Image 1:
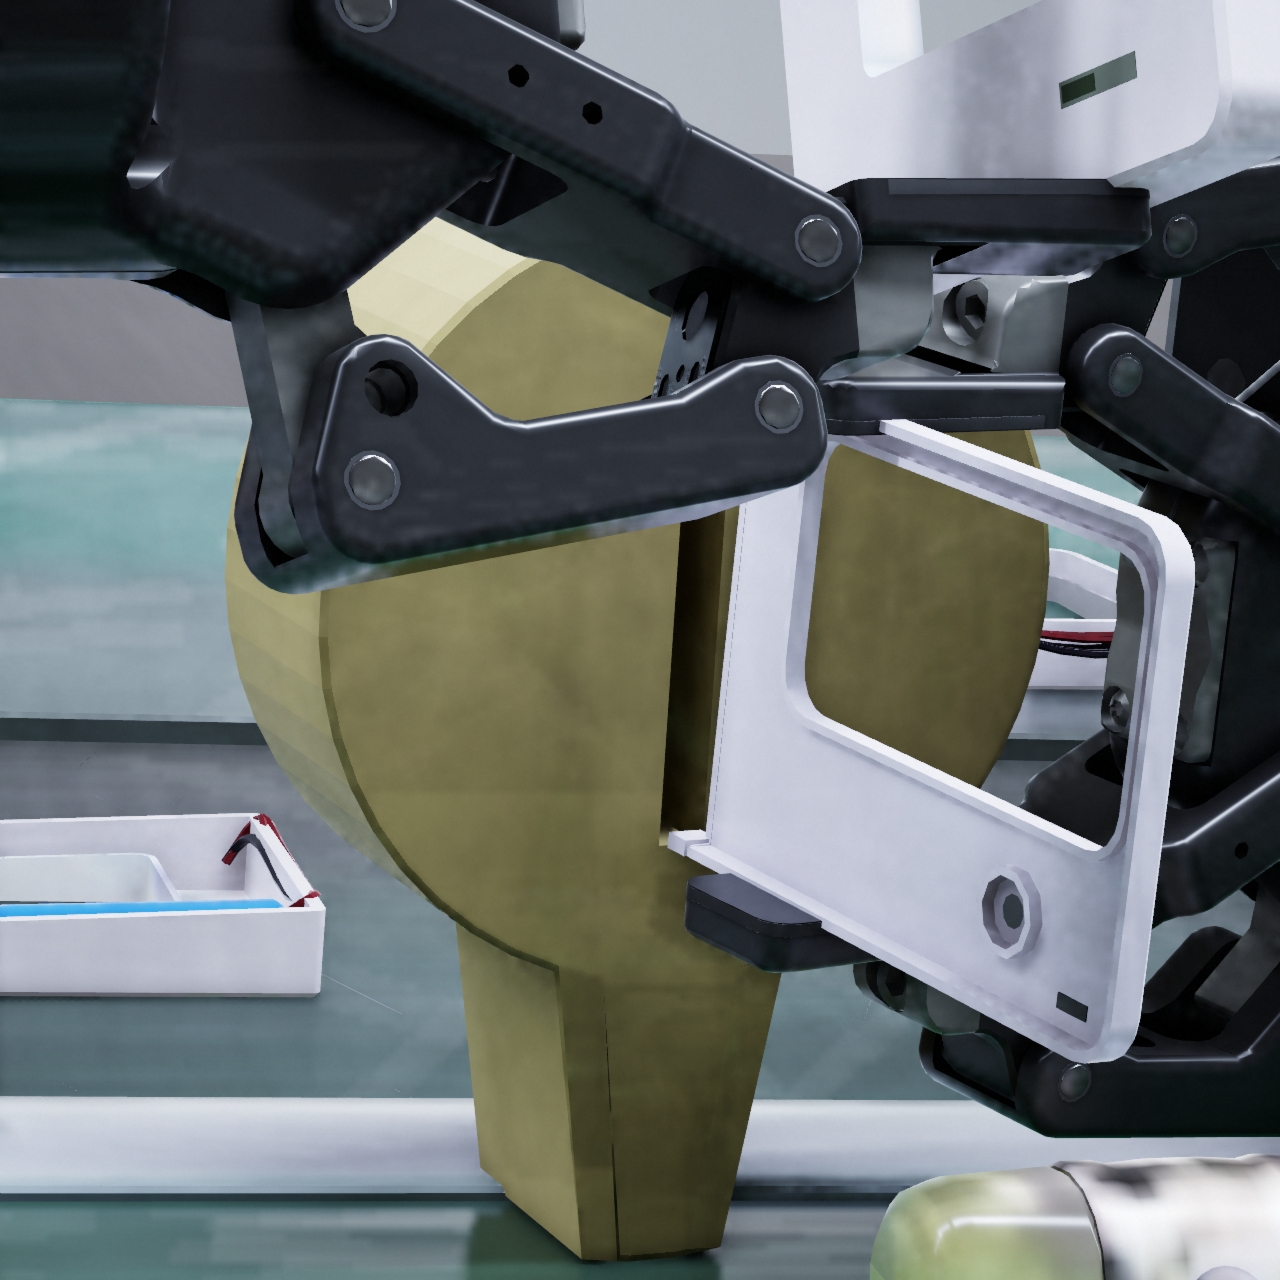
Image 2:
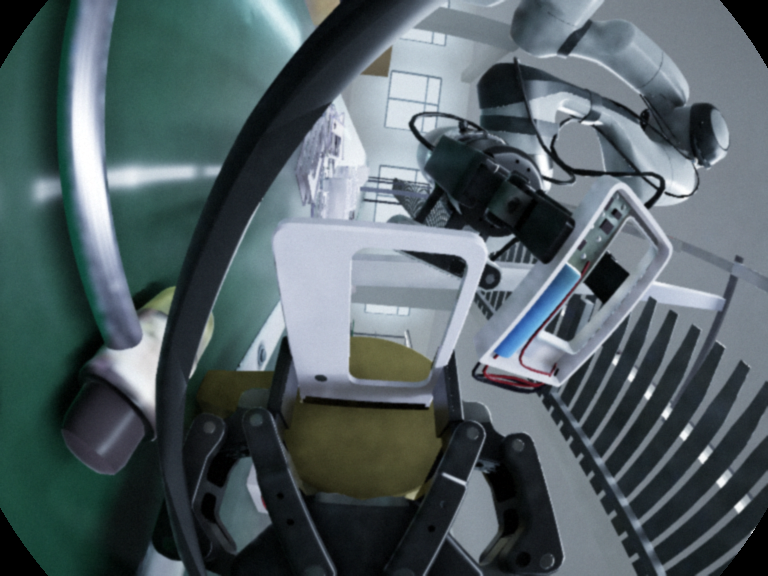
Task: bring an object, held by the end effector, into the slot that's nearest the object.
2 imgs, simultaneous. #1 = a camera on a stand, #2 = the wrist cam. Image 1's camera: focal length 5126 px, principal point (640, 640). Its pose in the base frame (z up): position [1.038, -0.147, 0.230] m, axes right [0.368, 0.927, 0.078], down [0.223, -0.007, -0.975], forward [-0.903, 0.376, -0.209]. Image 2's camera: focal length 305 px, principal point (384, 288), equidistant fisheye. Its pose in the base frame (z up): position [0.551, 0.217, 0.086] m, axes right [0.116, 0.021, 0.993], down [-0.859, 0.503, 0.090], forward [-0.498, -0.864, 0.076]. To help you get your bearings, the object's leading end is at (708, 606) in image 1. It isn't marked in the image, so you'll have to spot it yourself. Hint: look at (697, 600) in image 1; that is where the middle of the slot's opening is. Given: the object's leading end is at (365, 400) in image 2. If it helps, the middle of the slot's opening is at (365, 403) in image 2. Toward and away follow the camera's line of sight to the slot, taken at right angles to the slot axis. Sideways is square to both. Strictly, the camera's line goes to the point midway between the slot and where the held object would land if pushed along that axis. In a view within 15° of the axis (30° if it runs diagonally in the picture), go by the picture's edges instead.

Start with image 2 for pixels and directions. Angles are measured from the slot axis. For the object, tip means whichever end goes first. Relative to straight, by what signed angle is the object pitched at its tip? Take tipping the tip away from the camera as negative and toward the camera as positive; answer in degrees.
-7°
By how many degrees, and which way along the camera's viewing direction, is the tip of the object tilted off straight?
7° away from the camera
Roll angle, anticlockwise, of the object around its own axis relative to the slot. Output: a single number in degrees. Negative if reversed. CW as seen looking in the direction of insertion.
-1
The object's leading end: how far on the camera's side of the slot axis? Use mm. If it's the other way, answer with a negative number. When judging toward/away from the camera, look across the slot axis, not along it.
0.2
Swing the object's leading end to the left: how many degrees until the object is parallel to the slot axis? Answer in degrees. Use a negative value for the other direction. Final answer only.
1
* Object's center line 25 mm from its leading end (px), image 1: (810, 652)
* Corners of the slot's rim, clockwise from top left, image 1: (691, 350), (736, 350), (702, 843), (659, 845)
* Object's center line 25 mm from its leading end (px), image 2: (367, 373)
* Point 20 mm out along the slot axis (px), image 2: (368, 379)
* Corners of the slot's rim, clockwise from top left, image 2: (302, 393), (427, 400), (429, 409), (300, 402)
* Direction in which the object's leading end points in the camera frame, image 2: [-0.09, 0.77, 0.64]
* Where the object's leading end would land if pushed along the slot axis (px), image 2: (365, 403)
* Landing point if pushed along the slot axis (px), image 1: (698, 601)
